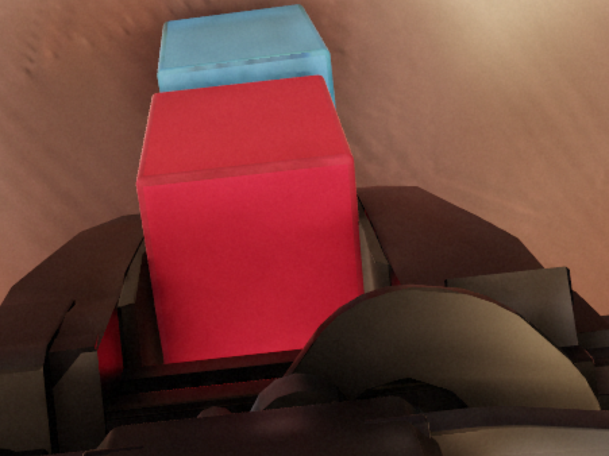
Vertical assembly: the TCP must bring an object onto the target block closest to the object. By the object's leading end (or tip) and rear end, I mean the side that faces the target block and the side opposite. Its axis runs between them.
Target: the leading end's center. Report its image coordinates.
(256, 246)

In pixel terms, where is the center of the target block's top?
(265, 221)

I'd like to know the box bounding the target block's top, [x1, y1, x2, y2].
[154, 45, 364, 381]

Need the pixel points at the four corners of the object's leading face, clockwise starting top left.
(151, 92), (324, 73), (352, 384), (196, 402)

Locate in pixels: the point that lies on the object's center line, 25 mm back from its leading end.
(264, 347)

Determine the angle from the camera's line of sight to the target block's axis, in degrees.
31°

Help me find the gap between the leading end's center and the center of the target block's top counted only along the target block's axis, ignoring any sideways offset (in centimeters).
0.1 cm

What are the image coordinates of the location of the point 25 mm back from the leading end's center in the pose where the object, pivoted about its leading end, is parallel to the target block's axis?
(271, 346)

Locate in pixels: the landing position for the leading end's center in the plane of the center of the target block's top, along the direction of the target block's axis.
(256, 241)

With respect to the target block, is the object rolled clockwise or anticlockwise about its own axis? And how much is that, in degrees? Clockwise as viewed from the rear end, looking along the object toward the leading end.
clockwise, 1°

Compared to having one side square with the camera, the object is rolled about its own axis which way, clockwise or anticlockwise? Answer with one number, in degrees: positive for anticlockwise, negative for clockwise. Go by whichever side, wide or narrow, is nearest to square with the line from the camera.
2

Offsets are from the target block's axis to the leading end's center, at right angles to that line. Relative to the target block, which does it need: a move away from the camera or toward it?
toward

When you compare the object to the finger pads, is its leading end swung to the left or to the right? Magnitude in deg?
left, 1°

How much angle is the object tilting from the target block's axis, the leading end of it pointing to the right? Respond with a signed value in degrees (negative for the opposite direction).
2

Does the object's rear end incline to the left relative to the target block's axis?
yes
